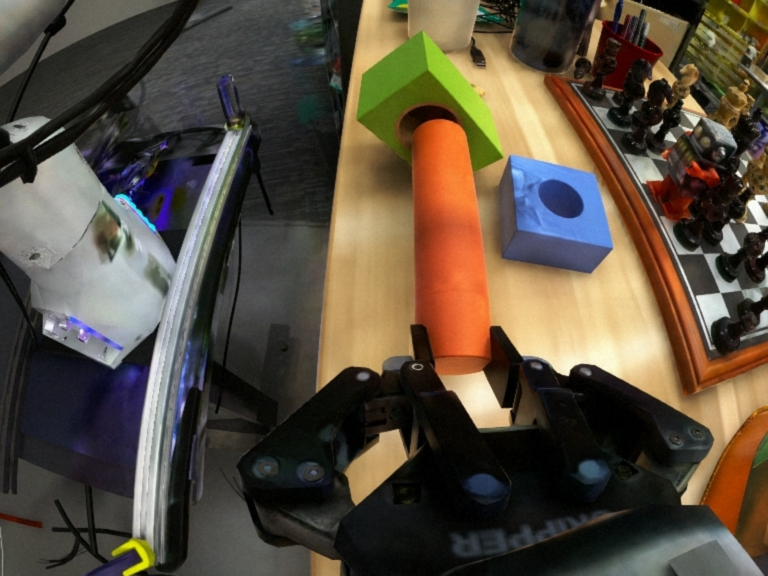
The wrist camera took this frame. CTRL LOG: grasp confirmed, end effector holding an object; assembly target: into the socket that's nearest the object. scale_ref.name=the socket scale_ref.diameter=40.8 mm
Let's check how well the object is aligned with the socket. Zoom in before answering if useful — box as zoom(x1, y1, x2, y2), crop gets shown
zoom(310, 60, 550, 300)
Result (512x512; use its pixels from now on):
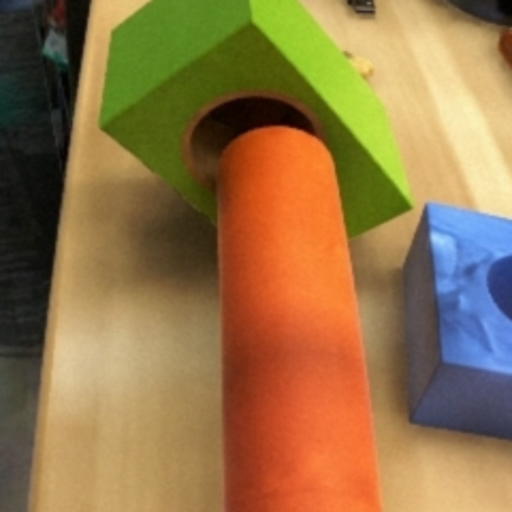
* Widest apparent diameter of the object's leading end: 117 px
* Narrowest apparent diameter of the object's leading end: 87 px
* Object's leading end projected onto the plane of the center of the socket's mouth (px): (273, 159)
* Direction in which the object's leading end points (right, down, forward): [0.03, -0.90, 0.44]
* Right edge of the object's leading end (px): (334, 167)
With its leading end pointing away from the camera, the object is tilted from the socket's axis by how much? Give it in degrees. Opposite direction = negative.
-1
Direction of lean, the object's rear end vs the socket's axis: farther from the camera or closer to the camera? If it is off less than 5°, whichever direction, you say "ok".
ok
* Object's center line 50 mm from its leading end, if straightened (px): (288, 287)
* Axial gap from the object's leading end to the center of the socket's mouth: 5.8 mm
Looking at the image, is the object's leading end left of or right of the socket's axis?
Right
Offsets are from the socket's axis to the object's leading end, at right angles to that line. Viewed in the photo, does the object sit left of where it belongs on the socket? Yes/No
No
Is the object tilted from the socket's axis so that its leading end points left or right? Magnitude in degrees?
Right, 1°
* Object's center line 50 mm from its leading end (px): (286, 290)
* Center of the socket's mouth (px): (254, 149)
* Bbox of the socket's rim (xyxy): [189, 96, 319, 196]
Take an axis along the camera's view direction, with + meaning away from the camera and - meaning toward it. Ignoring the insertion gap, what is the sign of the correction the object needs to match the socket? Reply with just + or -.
-
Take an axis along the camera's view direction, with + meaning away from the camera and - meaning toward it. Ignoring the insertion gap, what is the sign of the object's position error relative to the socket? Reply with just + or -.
+
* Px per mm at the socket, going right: 3.2
